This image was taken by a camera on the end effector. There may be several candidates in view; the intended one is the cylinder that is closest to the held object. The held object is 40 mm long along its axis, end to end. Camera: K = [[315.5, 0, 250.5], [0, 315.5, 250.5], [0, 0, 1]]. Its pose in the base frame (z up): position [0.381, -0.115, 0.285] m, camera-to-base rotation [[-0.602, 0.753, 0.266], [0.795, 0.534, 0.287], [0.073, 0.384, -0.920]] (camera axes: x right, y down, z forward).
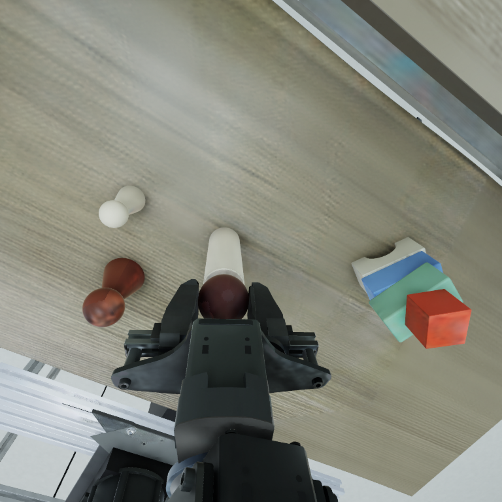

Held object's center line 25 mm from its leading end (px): [223, 313]
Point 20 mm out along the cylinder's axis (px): [223, 303]
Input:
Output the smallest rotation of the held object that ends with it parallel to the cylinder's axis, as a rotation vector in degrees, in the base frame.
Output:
[-1, 1, 0]
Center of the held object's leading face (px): [223, 293]
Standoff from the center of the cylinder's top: 12 mm
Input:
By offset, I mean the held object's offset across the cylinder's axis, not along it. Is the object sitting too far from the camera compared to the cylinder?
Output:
No
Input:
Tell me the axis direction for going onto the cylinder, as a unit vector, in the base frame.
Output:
[0.00, 0.00, -1.00]
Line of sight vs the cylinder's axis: 29°
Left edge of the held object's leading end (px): [201, 293]
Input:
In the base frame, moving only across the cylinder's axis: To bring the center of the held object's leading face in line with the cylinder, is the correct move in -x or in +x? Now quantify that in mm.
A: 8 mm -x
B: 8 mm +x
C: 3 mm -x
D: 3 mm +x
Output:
D
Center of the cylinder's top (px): [223, 288]
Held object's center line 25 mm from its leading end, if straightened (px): [223, 314]
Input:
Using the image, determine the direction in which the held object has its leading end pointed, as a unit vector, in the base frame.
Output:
[0.02, 0.01, -1.00]
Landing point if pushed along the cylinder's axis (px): [223, 284]
